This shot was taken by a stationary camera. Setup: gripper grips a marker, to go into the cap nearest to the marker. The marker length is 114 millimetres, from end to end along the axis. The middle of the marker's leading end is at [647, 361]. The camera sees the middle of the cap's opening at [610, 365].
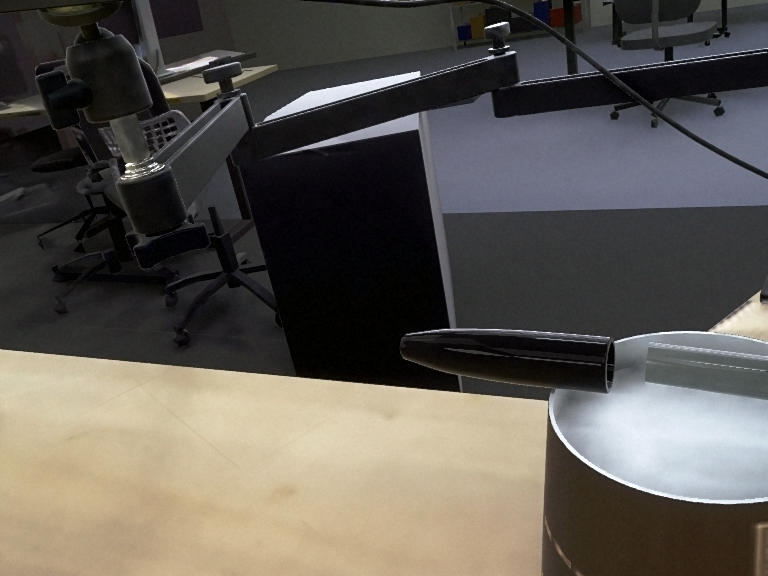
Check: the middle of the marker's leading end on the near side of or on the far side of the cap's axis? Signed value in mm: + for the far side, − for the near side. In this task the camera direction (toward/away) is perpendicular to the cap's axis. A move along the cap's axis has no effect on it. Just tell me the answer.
-1
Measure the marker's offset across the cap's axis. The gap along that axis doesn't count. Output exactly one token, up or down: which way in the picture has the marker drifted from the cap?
up
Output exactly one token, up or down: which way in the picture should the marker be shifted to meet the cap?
down
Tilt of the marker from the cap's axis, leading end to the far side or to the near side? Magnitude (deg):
near side, 3°
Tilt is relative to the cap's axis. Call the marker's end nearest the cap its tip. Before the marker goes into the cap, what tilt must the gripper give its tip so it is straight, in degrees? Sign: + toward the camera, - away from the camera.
-3°
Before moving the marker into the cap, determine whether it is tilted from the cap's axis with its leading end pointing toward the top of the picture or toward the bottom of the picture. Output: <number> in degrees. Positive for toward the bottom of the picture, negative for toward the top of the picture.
-3
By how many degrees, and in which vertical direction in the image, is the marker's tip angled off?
3° up
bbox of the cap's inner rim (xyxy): [606, 342, 614, 388]
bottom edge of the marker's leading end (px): [645, 382]
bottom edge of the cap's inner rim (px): [609, 388]
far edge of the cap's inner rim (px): [614, 365]
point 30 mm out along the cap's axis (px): [764, 379]
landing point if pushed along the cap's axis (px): [610, 358]
